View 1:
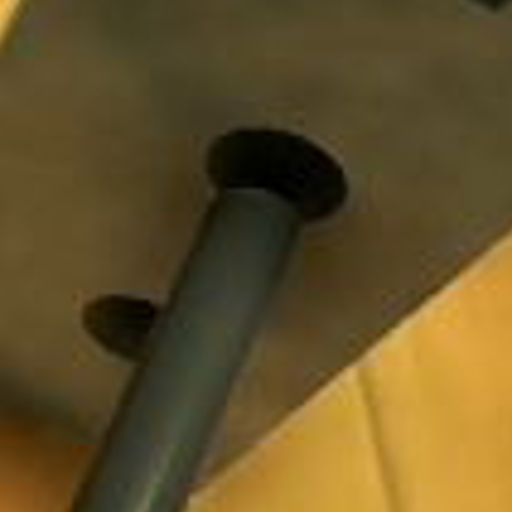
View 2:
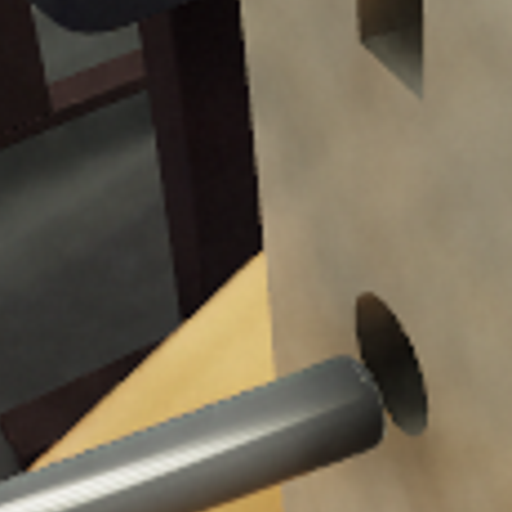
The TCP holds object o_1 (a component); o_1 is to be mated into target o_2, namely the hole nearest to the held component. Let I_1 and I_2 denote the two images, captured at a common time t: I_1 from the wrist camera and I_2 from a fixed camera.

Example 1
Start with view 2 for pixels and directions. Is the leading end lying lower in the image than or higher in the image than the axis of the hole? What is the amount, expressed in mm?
Lower, 2.5 mm

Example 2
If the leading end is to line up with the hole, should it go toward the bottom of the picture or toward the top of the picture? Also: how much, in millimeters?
Up, 2.5 mm

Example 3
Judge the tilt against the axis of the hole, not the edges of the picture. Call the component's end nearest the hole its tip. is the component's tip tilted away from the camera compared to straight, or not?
no

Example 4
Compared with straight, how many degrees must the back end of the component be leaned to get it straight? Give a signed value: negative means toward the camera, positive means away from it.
-5°
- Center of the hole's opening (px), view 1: [275, 177]
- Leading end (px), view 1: [261, 208]
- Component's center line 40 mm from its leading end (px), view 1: [136, 496]
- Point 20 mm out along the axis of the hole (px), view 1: [232, 312]
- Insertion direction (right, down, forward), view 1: [0.26, -0.80, 0.54]
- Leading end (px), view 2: [372, 395]
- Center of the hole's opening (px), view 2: [390, 365]
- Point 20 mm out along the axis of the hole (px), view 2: [227, 427]
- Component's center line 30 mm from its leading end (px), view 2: [123, 490]
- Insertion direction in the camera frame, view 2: [0.94, -0.35, 0.06]
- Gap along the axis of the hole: 2.5 mm
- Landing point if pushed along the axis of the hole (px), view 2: [391, 388]
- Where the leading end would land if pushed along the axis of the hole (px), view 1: [267, 192]

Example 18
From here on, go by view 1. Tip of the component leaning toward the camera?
Yes
